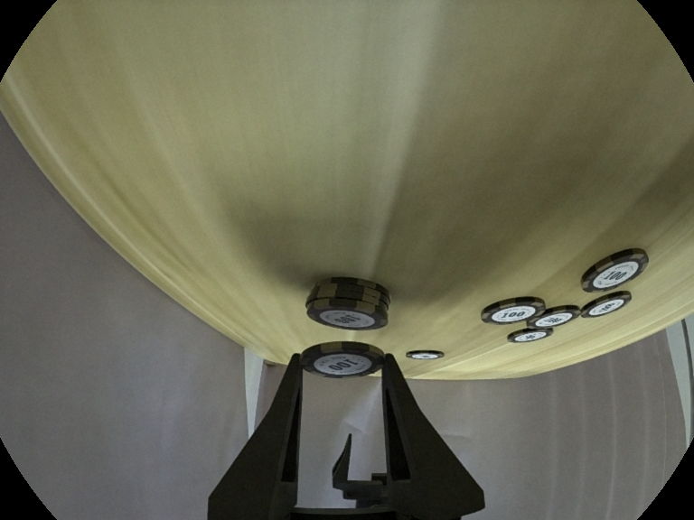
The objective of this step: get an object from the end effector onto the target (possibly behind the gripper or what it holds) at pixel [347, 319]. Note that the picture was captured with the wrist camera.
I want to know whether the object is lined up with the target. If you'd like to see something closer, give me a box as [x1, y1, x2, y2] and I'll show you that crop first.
[280, 270, 420, 410]
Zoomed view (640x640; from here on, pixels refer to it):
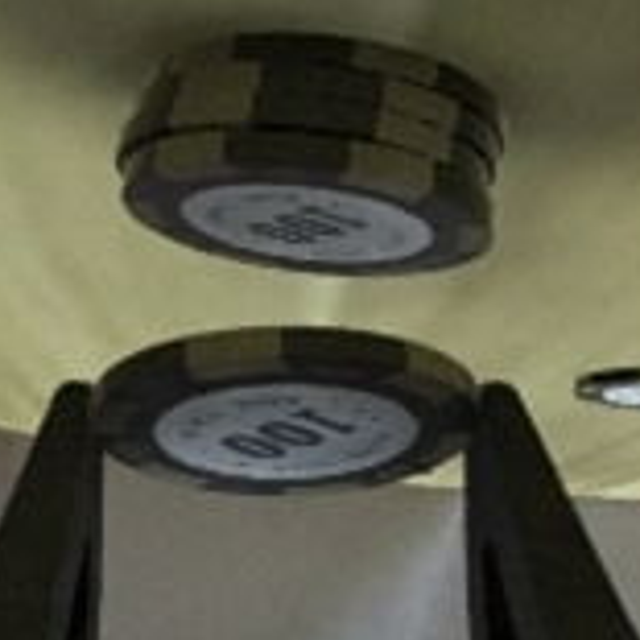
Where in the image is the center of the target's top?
(305, 228)
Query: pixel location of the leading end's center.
(285, 408)
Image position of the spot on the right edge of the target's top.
(493, 248)
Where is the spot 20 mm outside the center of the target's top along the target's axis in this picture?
(283, 411)
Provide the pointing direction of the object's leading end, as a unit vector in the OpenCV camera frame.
[-0.02, -0.72, 0.69]
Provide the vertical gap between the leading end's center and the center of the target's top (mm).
19.4
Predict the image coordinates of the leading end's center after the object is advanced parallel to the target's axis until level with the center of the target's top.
(307, 233)
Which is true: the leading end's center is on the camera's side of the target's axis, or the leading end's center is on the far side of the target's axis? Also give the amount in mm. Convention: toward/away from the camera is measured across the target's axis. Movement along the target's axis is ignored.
1.7 mm to the far side
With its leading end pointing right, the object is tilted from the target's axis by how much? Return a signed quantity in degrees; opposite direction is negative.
-7
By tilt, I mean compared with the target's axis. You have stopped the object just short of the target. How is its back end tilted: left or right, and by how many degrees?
Right, 7°
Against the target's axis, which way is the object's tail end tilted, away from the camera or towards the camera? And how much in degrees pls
15 degrees towards
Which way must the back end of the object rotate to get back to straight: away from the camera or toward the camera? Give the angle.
Away from the camera, 15°
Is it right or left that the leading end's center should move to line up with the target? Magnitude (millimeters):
0.2 mm left
